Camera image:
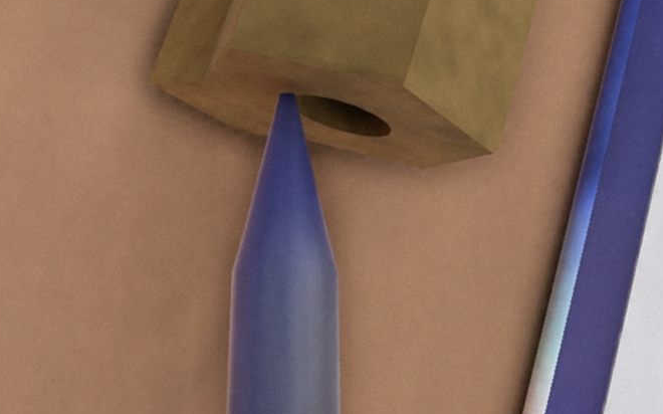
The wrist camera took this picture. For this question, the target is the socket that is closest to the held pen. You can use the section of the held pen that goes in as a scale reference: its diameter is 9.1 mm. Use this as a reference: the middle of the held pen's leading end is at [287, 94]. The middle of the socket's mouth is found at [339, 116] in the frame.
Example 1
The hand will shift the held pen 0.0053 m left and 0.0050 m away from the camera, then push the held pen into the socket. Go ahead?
No. That move goes the wrong way. Tilt the held pen's rear end 17° left, pivoting on its leading end. Move the held pen 0.0053 m right and 0.0050 m away from the camera. Then slide it straight in.
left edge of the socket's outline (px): [288, 99]
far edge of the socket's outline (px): [333, 128]
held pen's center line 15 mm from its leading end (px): [285, 263]
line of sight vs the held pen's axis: 76°
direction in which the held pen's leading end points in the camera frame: [0.01, -0.98, 0.20]
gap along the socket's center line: 0.0009 m
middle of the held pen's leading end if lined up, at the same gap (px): [336, 125]
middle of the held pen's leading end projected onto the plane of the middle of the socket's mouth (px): [290, 85]
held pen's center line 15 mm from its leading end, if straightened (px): [233, 254]
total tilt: 17°
